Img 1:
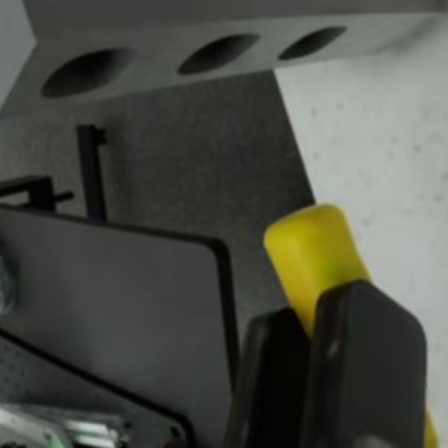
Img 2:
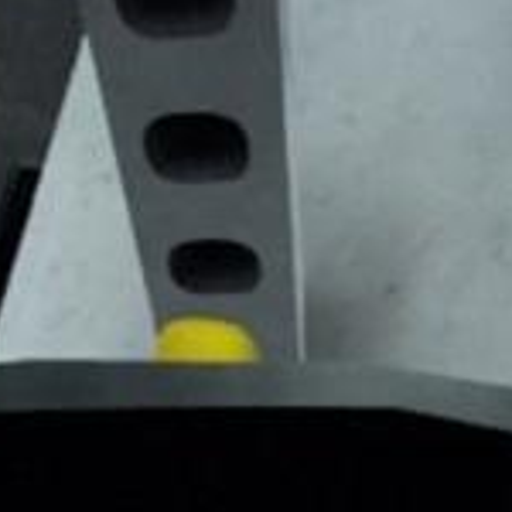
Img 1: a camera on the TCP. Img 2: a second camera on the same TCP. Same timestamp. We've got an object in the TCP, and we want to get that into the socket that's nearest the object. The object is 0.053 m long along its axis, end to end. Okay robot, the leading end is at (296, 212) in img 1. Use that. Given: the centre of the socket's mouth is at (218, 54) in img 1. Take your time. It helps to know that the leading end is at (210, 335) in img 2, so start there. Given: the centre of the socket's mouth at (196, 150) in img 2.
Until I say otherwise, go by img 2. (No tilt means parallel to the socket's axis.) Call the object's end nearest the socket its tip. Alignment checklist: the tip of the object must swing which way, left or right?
left

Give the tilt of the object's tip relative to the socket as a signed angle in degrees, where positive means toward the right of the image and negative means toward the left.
+3°

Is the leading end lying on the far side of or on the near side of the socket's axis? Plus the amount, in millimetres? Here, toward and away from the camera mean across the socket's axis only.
Near side, 2.2 mm

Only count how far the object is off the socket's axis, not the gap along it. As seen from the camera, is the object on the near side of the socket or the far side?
near

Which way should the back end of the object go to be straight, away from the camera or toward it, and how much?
Toward the camera, 4 degrees.

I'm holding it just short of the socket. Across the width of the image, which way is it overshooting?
To the right.
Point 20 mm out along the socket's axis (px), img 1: (263, 153)
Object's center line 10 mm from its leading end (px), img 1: (320, 266)
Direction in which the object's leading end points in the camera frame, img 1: [-0.41, -0.91, 0.00]
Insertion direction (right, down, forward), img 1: [-0.41, -0.91, 0.08]
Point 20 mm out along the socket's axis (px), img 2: (190, 267)
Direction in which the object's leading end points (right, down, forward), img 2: [0.10, -0.92, 0.38]
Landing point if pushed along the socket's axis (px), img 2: (217, 140)
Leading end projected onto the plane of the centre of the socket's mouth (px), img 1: (221, 46)
